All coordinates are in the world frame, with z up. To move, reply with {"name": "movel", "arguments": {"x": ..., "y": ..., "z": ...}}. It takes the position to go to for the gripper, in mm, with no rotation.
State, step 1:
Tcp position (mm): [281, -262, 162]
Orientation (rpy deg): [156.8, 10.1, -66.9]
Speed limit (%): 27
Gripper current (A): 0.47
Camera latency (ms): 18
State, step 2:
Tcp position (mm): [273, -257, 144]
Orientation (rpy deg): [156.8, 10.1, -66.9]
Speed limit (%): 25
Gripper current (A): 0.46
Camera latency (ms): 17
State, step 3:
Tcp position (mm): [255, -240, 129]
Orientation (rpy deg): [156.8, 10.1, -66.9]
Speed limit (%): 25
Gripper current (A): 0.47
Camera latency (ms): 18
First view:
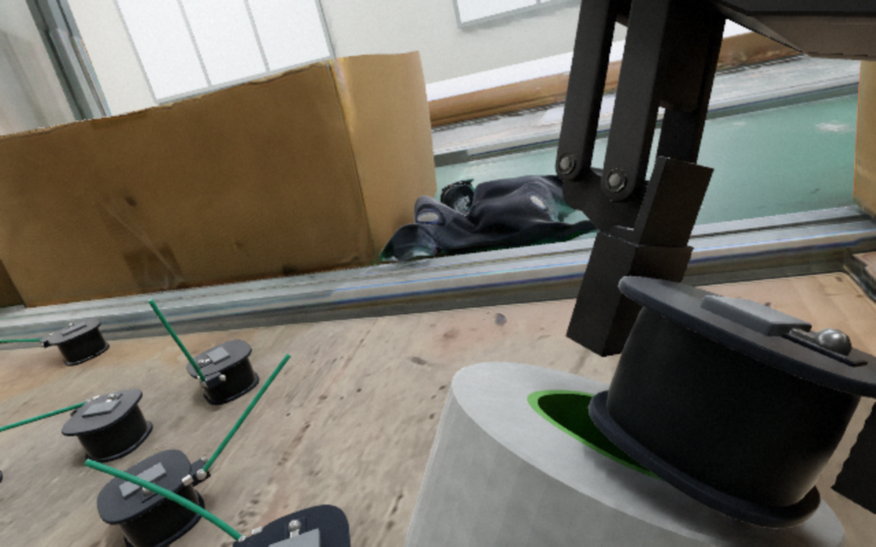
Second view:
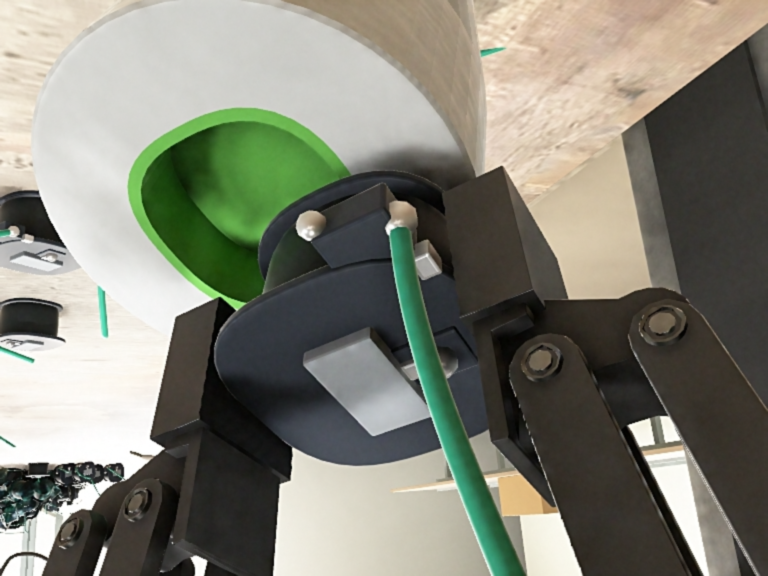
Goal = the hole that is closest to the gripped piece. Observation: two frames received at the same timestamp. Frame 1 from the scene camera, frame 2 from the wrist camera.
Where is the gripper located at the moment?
[255, -240, 129]
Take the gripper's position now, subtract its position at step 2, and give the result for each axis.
[-18, 17, -15]
